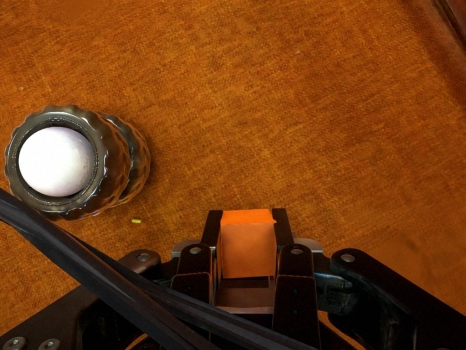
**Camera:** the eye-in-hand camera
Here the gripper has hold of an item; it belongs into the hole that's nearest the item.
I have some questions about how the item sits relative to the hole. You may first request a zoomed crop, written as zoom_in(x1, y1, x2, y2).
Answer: zoom_in(150, 170, 320, 340)
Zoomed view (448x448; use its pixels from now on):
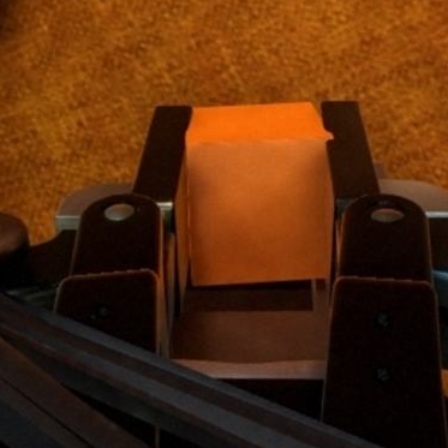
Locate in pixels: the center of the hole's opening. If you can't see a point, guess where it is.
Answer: [234, 264]
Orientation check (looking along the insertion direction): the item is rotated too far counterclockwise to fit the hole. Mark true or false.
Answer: True
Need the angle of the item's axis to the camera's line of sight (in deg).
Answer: 67
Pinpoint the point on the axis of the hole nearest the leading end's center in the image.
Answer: [234, 254]
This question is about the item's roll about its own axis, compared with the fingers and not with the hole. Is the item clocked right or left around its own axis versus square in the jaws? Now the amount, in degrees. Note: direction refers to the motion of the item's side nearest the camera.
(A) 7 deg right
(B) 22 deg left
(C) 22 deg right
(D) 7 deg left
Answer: A
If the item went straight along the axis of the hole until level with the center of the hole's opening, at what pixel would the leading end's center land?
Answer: [257, 264]
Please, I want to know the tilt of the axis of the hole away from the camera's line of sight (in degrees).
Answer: 58
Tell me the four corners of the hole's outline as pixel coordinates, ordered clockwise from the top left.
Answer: [164, 225], [310, 223], [317, 310], [146, 312]
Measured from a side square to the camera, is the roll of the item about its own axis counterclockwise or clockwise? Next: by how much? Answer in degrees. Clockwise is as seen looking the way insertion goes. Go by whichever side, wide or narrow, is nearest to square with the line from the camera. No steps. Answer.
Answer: 5 deg counterclockwise
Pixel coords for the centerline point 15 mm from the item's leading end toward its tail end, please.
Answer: [255, 175]
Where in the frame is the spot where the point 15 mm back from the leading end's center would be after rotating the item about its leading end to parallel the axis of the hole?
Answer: [254, 180]
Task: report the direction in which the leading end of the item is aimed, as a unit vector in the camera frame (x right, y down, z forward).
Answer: [0.04, 0.99, 0.14]
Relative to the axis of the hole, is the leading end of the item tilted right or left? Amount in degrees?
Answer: 1 deg left
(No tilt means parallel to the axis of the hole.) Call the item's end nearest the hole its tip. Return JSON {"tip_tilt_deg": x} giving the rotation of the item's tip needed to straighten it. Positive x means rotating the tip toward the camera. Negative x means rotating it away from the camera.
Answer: {"tip_tilt_deg": -9}
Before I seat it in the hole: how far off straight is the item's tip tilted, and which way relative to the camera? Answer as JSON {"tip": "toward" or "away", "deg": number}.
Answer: {"tip": "toward", "deg": 9}
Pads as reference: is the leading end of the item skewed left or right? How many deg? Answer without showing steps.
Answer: 1 deg right
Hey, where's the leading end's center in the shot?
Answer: [257, 254]
